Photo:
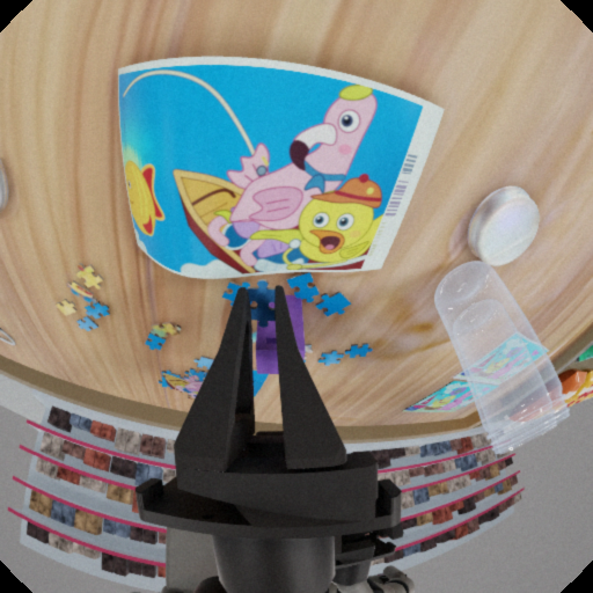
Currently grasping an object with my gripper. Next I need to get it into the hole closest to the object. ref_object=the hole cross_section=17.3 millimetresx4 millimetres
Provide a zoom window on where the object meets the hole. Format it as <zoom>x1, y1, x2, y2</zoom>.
<zoom>190, 240, 310, 360</zoom>
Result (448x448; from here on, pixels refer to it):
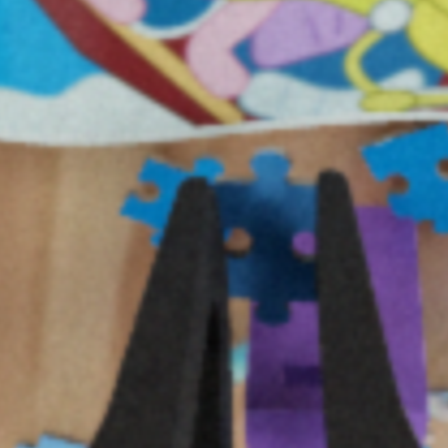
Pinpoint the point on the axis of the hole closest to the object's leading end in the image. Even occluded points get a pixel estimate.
(341, 328)
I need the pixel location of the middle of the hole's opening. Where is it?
(337, 375)
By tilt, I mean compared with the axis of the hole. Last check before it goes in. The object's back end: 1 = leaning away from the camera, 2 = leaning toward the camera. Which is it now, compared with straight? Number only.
1
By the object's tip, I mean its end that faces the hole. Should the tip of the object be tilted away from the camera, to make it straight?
Yes
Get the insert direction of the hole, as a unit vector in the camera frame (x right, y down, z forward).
[-0.08, 0.70, 0.71]
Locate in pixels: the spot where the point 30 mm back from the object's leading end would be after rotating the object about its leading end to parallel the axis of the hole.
(272, 171)
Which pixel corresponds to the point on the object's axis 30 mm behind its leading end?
(271, 149)
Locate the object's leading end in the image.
(273, 321)
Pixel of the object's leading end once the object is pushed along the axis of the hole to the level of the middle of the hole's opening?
(274, 369)
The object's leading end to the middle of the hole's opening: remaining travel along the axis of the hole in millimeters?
12.1 mm
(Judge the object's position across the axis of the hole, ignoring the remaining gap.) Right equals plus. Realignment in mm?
9.8 mm
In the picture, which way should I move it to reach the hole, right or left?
right
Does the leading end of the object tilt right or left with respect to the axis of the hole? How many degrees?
right, 0.7°
